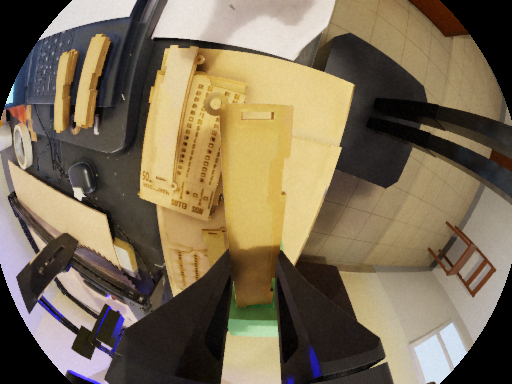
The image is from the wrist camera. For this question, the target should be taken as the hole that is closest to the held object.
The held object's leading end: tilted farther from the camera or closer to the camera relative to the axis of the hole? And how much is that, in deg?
1° farther
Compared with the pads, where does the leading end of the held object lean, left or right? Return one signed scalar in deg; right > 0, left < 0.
0
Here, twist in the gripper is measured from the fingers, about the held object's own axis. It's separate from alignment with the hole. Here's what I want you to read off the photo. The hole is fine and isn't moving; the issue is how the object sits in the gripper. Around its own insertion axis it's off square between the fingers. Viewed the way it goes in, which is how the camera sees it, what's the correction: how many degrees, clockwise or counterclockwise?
9 degrees clockwise
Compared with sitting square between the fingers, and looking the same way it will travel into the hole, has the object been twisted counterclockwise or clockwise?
counterclockwise
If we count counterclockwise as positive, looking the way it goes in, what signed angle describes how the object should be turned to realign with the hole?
-10°
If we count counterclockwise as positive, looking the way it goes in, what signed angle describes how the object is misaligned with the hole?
10°
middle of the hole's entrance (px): [254, 304]
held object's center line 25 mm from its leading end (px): [254, 287]
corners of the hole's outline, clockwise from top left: [236, 300], [273, 301], [274, 307], [235, 306]
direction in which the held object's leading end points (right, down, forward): [-0.01, 0.88, 0.47]
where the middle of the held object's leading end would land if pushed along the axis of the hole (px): [253, 304]
